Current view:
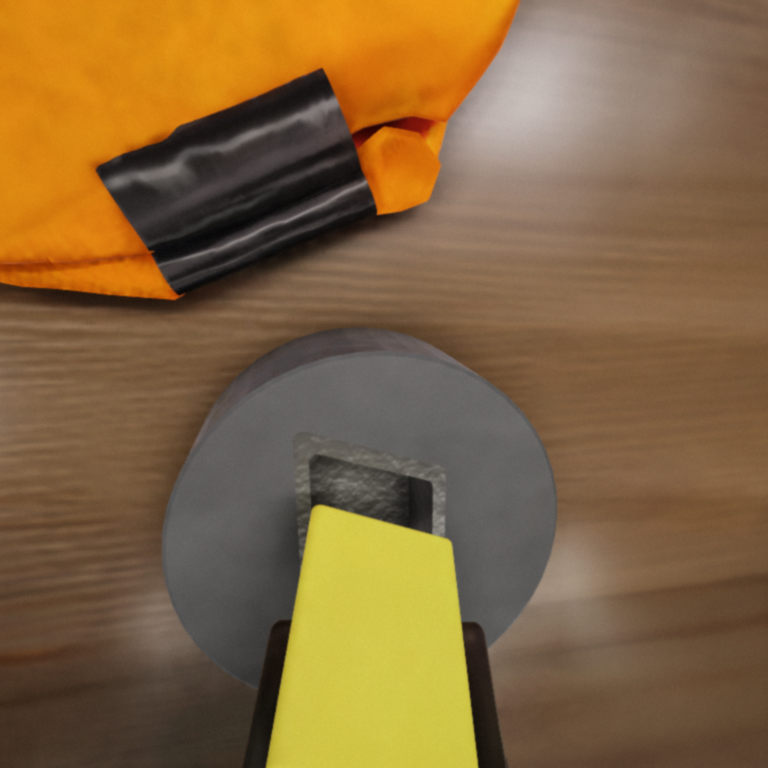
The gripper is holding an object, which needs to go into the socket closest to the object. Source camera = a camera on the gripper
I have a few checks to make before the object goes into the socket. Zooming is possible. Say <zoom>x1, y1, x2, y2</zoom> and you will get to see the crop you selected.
<zoom>190, 298, 660, 768</zoom>
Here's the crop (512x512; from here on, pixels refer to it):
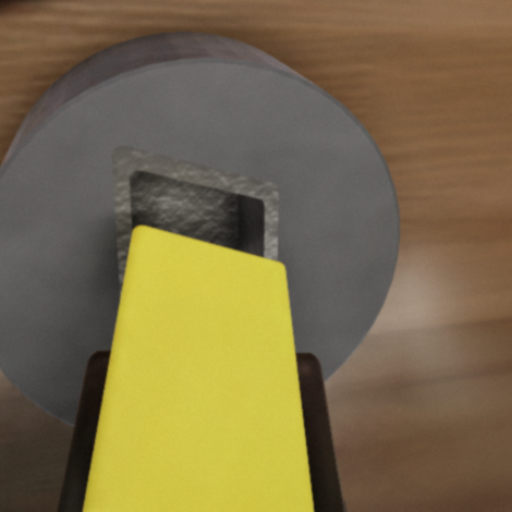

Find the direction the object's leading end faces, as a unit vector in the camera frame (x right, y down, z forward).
[0.02, -0.57, 0.82]

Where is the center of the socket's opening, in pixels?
(201, 271)

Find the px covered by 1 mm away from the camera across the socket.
3.9

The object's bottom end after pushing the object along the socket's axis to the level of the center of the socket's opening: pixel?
(199, 271)

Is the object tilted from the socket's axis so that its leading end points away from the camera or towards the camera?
towards

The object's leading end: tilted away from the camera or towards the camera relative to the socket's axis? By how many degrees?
towards, 17°

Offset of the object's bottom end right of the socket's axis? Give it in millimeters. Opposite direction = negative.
0

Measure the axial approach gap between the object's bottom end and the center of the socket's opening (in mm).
13 mm

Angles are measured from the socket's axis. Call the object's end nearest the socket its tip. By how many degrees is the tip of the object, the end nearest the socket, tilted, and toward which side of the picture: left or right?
16° to the right

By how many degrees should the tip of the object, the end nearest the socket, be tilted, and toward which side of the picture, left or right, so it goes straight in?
16° to the left

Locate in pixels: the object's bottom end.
(210, 309)
